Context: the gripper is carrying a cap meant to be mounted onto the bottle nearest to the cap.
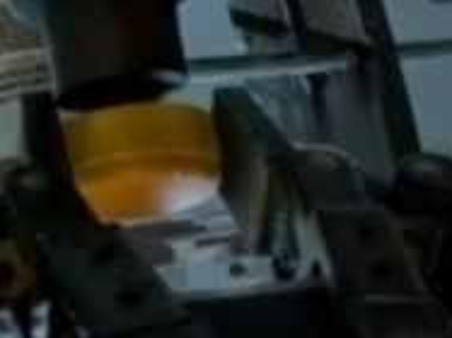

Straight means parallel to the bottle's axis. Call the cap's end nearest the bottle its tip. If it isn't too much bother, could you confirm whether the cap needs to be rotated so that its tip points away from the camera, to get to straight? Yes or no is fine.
No
